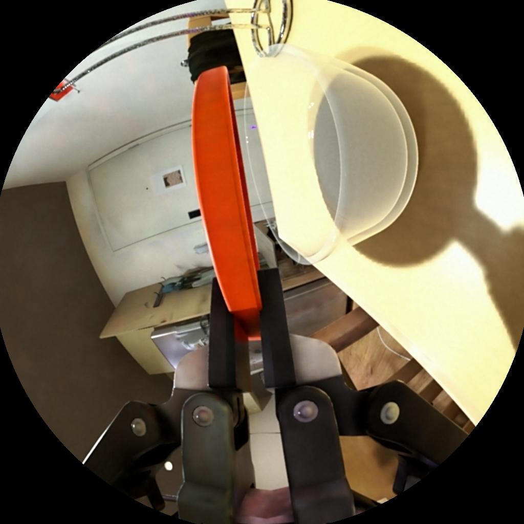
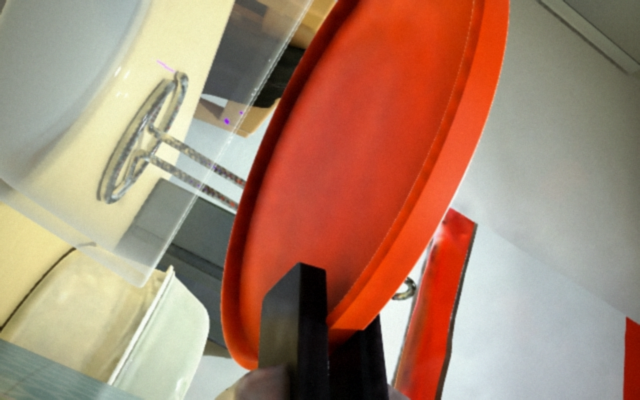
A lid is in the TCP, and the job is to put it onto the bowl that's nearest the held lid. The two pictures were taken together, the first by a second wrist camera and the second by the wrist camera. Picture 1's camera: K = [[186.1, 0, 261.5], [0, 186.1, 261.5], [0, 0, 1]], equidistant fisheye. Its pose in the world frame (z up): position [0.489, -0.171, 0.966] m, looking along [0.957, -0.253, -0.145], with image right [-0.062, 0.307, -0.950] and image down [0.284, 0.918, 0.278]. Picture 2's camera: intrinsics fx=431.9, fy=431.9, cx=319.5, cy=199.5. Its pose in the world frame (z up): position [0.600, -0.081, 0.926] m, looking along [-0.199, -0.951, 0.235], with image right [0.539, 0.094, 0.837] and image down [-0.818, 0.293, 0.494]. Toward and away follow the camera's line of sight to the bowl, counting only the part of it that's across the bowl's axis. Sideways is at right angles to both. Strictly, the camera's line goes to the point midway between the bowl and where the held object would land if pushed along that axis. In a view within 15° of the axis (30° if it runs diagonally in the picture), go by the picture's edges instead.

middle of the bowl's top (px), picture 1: [271, 156]
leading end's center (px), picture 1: [248, 202]
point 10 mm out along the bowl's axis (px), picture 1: [257, 159]
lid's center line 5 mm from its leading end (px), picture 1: [240, 203]
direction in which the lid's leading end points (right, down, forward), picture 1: [0.99, -0.16, 0.01]
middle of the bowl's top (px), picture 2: [242, 119]
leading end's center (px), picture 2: [309, 137]
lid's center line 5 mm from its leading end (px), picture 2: [320, 143]
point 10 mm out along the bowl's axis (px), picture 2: [263, 132]
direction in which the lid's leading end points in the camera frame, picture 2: [-0.86, -0.36, -0.36]
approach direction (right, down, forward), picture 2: [-0.84, -0.49, -0.23]
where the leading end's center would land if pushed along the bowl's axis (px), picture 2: [252, 102]
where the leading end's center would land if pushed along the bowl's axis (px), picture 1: [283, 194]
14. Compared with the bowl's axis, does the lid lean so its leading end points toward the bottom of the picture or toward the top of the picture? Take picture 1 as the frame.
down
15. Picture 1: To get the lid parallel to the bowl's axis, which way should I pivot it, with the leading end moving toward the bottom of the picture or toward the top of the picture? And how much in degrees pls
3 degrees up
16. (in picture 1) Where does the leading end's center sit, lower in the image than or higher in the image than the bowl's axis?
lower
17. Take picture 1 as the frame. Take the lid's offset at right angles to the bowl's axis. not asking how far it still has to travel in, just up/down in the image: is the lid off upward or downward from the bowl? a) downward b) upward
a
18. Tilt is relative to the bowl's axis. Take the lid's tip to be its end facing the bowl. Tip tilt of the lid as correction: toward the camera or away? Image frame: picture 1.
As correction, the tip should be tilted 10° away from the camera.
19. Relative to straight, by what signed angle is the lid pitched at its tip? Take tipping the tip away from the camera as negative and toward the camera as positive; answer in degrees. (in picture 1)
+10°
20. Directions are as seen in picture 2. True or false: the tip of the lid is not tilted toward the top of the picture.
True
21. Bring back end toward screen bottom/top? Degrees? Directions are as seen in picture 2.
Toward screen bottom, 7°
